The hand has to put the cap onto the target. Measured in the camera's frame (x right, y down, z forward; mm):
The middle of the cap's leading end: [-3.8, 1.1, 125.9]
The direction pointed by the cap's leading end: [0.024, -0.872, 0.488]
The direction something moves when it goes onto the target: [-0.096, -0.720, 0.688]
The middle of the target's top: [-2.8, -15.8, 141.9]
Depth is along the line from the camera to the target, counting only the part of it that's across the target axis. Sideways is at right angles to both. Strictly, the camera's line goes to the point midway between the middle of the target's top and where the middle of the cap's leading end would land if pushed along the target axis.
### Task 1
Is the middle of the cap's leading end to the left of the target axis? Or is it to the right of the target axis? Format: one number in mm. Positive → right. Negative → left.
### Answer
-3
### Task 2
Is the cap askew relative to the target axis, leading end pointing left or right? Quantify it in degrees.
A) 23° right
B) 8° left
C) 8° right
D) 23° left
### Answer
C
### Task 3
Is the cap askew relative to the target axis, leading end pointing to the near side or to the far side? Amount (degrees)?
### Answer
Near side, 14°
